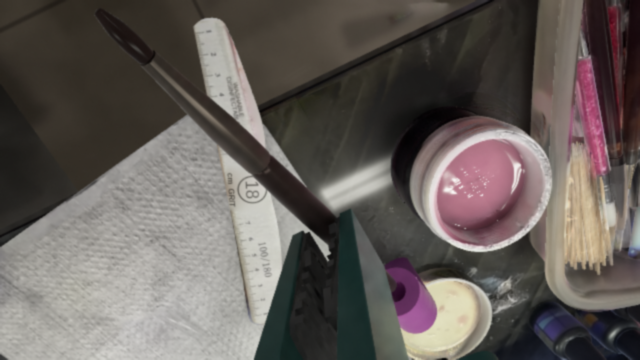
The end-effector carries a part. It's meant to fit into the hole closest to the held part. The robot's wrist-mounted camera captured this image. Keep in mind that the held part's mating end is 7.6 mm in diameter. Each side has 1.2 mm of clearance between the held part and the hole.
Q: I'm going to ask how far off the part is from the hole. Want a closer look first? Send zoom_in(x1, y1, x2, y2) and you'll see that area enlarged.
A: zoom_in(340, 240, 440, 340)
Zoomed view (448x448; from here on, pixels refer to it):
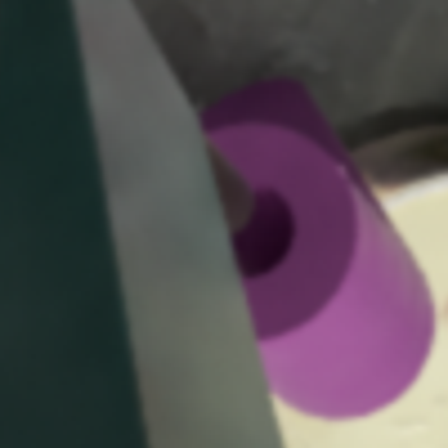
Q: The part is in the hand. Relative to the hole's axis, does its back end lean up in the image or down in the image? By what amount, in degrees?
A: Unclear from this view: probably between 23° up and 13° down. A closer look or another angle would help.
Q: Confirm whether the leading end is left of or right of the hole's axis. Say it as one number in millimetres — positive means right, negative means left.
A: 1.3
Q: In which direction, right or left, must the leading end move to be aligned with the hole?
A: left
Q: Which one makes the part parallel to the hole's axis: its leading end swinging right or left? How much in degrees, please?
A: Hard to tell from this view: probably between 11° left and 25° right. I'd look again from closer, or from another side.
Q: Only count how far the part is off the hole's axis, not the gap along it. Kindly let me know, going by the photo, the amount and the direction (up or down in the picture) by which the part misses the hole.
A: Down, 1.4 mm
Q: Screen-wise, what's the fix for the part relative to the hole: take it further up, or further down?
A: Take it further up on the screen.
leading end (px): (228, 209)
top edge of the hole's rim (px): (242, 182)
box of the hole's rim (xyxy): [200, 181, 294, 278]
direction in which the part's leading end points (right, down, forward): [0.43, 0.48, 0.77]
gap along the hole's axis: 11.1 mm
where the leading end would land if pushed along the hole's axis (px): (260, 240)
